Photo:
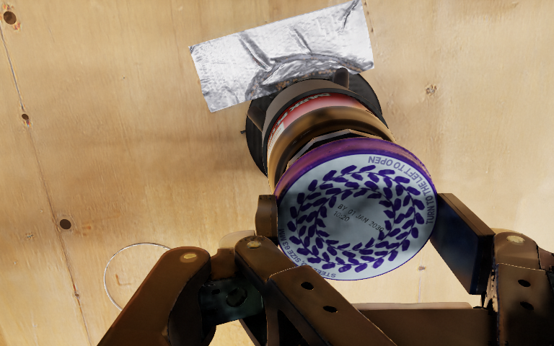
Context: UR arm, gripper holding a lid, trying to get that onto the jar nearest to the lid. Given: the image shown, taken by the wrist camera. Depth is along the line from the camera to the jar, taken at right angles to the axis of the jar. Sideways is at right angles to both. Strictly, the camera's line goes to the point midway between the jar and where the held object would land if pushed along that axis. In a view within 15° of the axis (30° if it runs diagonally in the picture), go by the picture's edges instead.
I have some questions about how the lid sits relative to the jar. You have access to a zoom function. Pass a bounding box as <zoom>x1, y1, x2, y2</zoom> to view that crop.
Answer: <zoom>200, 20, 500, 320</zoom>
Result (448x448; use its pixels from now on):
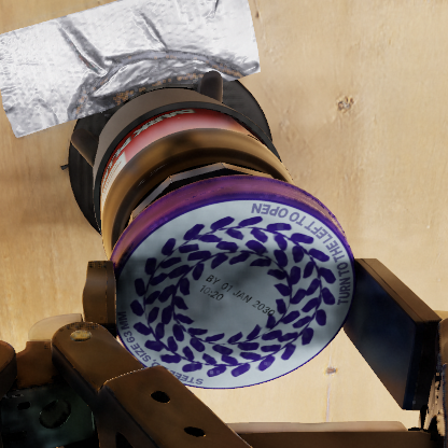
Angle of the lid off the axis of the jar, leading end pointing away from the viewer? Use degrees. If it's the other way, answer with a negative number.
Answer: -12
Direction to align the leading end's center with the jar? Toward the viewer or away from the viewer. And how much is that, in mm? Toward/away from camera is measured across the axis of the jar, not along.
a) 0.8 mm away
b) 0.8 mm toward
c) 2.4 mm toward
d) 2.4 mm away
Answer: d
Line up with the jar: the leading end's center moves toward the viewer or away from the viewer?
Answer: away
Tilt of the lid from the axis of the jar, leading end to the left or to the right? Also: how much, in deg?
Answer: 5 degrees right
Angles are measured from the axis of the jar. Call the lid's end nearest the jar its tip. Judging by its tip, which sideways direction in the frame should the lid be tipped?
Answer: Left
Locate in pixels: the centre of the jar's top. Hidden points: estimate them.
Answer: (219, 266)
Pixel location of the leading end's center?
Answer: (226, 282)
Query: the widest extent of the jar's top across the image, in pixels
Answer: 199
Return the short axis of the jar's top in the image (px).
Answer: 179
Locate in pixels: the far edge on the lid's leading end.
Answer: (264, 361)
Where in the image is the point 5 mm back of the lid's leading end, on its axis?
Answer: (229, 293)
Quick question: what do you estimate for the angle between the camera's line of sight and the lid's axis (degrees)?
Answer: 39
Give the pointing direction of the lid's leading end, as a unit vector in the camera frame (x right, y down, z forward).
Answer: [-0.02, -0.53, 0.85]
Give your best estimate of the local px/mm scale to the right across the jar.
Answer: 3.3
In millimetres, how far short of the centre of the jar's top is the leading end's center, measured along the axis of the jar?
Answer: 16.4 mm
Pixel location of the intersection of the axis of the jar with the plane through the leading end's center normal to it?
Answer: (230, 289)
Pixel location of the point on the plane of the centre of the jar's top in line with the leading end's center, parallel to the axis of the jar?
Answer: (216, 259)
